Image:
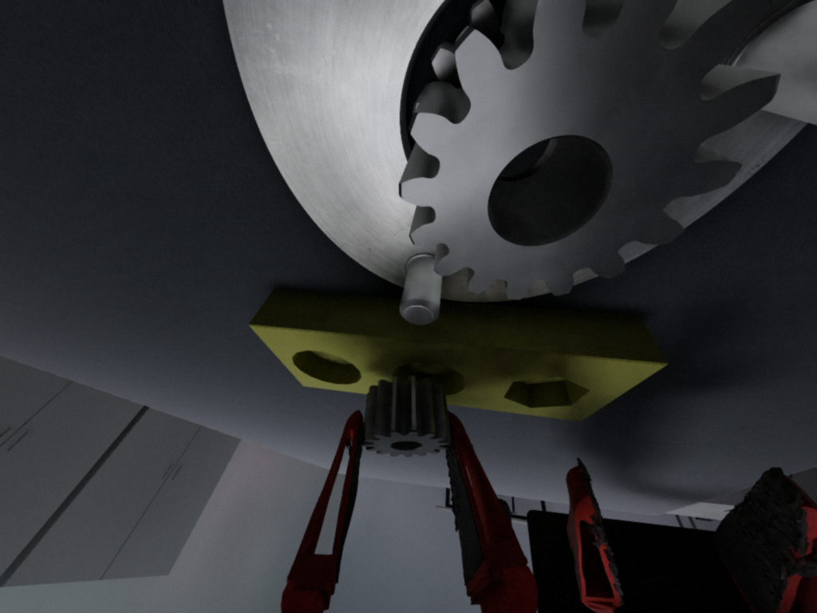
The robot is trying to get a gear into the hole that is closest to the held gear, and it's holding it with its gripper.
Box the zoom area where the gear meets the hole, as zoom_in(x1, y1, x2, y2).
zoom_in(310, 290, 480, 460)
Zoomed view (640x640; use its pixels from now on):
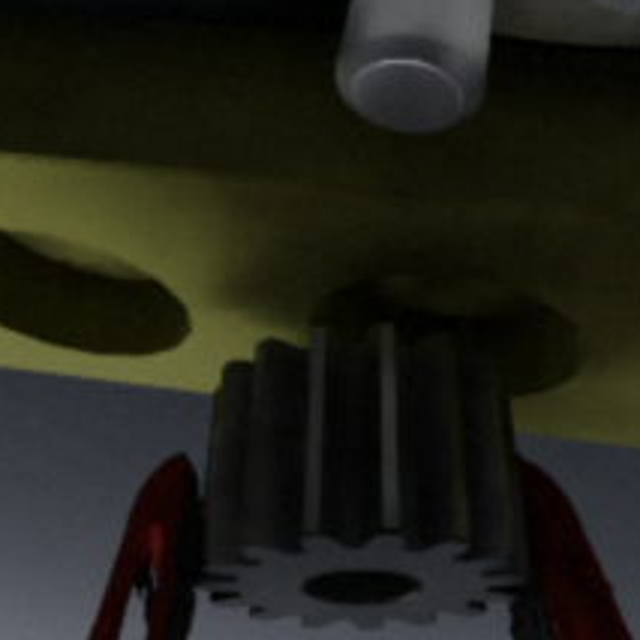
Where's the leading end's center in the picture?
(361, 392)
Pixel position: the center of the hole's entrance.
(446, 343)
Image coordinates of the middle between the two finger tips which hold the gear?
(358, 467)
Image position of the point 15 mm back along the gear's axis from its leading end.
(361, 500)
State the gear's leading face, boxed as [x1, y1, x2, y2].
[217, 321, 507, 449]
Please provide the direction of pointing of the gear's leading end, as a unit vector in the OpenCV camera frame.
[-0.01, -0.72, 0.70]
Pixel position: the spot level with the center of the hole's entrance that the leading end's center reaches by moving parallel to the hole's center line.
(372, 322)
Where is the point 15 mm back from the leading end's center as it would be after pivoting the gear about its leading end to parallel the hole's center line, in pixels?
(345, 501)
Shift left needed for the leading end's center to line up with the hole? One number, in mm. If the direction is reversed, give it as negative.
-11.7
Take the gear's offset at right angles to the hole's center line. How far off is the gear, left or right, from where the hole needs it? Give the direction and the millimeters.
11.7 mm left
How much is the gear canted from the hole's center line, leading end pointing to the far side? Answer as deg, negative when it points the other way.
3
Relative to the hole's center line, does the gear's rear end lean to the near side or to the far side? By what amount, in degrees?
3 degrees to the near side
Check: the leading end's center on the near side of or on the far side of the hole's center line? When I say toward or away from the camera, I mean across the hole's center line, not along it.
near side
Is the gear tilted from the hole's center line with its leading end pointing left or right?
left
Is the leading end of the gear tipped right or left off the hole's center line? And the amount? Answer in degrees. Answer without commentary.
9 degrees left
